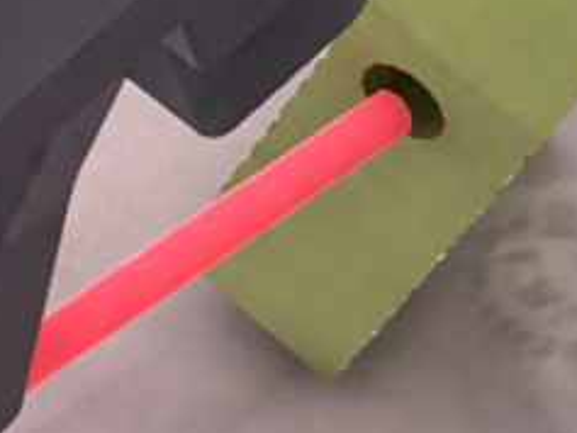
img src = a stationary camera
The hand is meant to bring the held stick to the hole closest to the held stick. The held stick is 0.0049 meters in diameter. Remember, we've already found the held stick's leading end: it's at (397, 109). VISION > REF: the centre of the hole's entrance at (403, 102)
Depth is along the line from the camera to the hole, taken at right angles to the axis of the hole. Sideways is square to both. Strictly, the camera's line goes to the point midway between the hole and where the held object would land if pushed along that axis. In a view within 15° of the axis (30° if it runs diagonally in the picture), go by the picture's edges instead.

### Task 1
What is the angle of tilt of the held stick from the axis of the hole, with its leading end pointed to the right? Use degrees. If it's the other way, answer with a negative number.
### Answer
13
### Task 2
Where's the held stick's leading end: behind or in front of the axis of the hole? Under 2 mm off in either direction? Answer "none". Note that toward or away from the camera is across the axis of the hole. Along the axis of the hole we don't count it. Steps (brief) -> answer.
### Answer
Leading end at (397, 109), hole at (403, 102)
Gap along the axis ≈ 1.3 mm
Pushed straight in, it lands at (405, 100)
Its miss has a component of 2.4 px toward the viewer
Scale that way ≈ 5.45 px/mm
Offset = 2.4 / 5.45 = 0.4 mm
Final answer: none
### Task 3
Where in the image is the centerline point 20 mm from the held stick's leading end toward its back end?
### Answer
(240, 216)
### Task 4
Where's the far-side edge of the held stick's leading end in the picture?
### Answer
(389, 119)
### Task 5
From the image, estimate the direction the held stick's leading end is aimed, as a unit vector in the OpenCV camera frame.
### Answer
[0.70, -0.51, 0.50]
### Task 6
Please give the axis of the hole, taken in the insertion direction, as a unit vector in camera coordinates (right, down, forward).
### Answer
[0.53, -0.66, 0.53]
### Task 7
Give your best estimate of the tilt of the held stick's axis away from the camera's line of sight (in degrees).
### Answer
62
